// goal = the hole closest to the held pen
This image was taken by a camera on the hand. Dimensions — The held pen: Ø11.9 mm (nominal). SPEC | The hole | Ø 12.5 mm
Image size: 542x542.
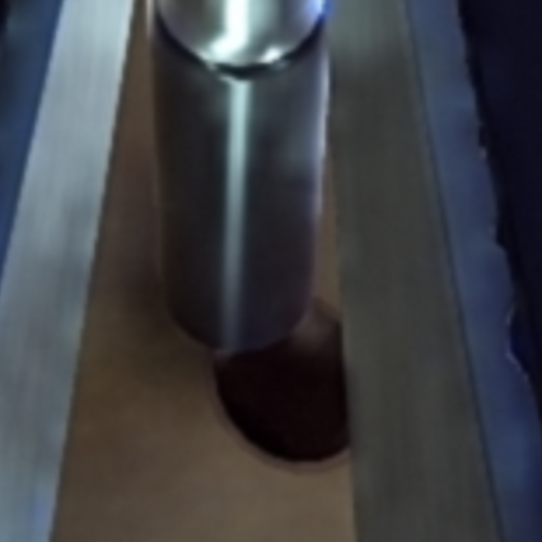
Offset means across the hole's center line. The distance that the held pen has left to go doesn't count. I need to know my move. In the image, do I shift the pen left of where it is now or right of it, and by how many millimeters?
Right of it, 4.8 mm
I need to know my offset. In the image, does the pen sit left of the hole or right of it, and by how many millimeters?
Left of it, 4.8 mm
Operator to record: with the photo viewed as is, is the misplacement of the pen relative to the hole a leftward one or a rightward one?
Leftward
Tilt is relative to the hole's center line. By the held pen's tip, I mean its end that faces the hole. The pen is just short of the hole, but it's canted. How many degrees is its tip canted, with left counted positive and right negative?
-16.4°
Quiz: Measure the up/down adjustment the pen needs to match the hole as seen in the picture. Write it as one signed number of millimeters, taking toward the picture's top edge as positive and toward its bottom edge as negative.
-6.2 mm
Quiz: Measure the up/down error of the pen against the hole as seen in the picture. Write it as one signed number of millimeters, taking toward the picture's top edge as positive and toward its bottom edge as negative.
+6.2 mm
